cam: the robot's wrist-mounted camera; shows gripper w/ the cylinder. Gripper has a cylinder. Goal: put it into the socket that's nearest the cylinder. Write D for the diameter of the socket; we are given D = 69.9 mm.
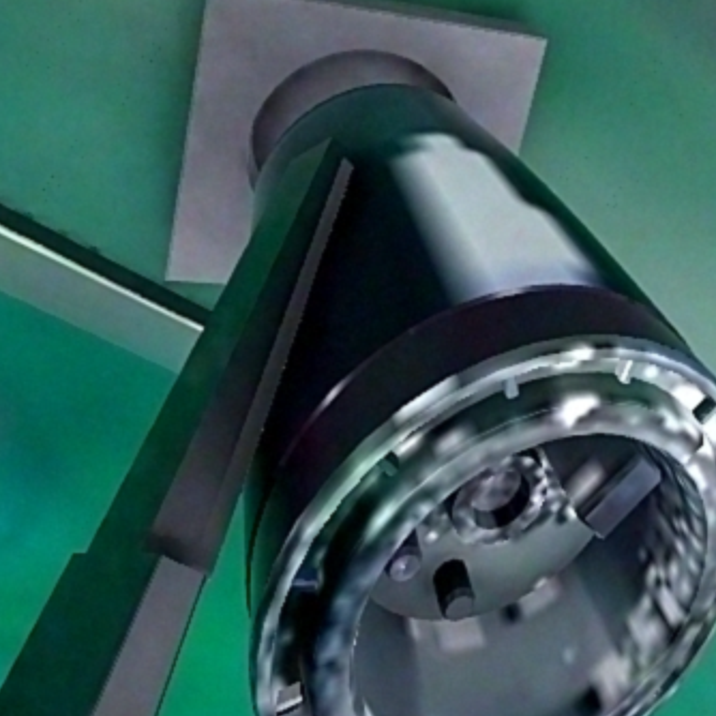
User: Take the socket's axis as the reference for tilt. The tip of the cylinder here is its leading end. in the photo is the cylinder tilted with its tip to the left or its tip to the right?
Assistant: left

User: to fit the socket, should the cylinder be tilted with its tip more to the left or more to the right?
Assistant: right

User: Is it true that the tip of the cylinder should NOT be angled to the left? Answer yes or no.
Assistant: yes

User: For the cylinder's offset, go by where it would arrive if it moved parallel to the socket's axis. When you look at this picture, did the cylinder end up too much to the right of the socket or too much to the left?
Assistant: right

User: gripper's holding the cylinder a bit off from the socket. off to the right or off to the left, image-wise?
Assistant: to the right

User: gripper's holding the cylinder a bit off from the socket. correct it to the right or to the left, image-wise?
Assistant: to the left

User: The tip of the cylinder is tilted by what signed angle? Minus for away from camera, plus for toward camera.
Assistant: -2°

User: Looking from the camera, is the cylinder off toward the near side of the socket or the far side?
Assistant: Far side

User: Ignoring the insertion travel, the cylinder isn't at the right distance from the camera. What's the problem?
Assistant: It's too far from the camera.

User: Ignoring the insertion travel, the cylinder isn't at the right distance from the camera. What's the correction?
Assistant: Bring it closer to the camera.
